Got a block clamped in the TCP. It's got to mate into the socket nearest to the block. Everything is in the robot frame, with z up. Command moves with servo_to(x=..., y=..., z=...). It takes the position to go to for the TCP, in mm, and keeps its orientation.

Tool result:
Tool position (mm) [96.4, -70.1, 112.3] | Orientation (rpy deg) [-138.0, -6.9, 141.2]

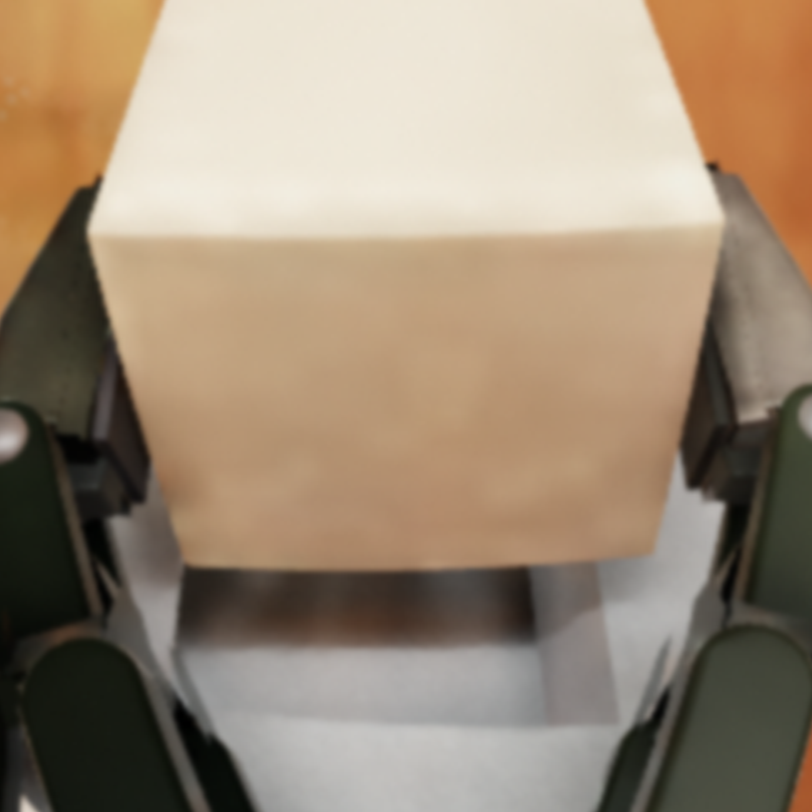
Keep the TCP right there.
servo_to(x=96.4, y=-70.1, z=112.3)
